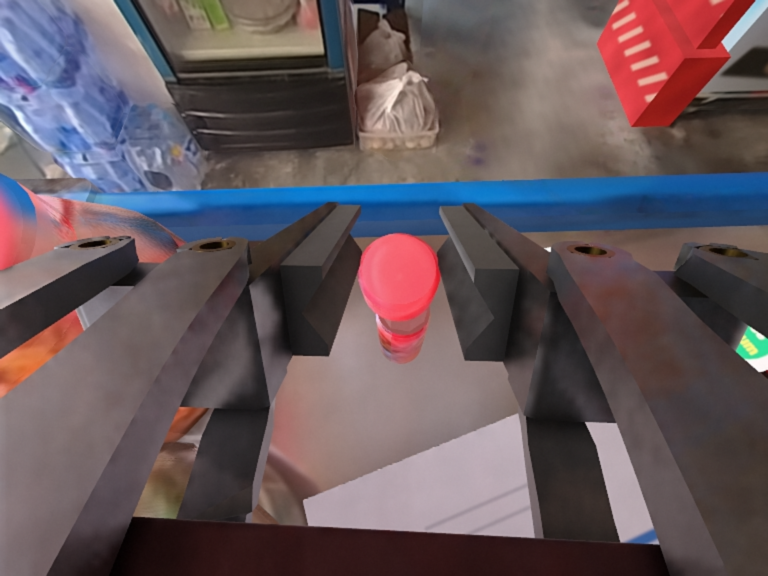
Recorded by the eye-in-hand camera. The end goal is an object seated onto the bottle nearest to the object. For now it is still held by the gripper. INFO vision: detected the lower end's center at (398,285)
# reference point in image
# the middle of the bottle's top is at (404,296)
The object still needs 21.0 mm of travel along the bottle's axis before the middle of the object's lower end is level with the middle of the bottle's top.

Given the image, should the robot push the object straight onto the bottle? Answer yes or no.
No. Swing the object's back end 6.9 degrees further from the camera, pivoting on its lower end. Move the object 3.0 mm to the right and 4.0 mm further from the camera. Then slide it straight on.
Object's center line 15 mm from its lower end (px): (398,272)
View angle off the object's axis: 17.0 degrees
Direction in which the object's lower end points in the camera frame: [0.03, 0.28, 0.96]
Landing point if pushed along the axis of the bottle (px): (397,303)
